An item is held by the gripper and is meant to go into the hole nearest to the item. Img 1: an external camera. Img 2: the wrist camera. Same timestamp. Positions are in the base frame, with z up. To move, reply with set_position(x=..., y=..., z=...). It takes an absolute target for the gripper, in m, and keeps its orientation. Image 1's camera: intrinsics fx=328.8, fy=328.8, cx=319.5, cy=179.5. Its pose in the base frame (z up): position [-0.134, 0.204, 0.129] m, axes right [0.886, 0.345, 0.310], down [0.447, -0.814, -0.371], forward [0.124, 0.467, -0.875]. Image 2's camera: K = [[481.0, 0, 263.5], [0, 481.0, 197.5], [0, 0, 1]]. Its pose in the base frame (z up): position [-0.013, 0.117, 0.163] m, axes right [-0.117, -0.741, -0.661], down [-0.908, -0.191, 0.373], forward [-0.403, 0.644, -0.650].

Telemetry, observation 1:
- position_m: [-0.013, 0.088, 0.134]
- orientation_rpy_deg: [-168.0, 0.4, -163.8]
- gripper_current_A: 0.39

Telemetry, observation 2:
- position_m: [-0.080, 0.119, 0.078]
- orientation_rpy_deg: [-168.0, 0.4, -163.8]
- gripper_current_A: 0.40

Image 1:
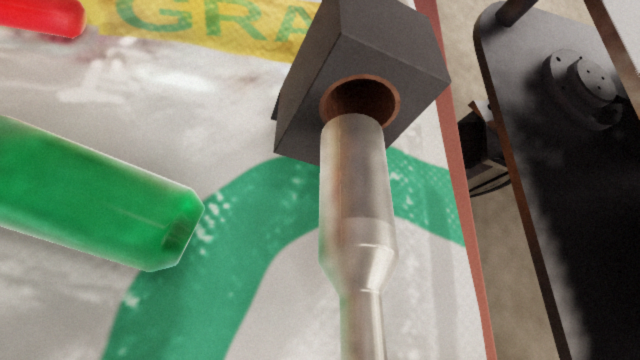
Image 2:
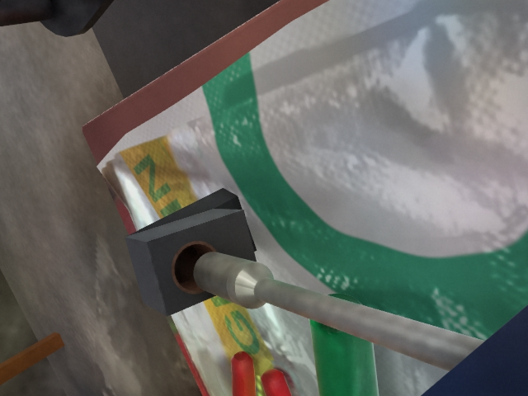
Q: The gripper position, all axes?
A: [-0.080, 0.119, 0.078]
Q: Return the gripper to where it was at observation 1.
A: set_position(x=-0.013, y=0.088, z=0.134)
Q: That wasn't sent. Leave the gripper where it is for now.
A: set_position(x=-0.080, y=0.119, z=0.078)
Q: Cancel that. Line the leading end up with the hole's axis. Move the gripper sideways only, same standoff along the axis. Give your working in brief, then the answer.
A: Now at [-0.080, 0.119, 0.078]
Move by [0.002, 0.001, 0.002]
x: -0.080 + 0.002 = -0.078
y: 0.119 + 0.001 = 0.120
z: 0.078 + 0.002 = 0.080
Answer: set_position(x=-0.078, y=0.120, z=0.080)
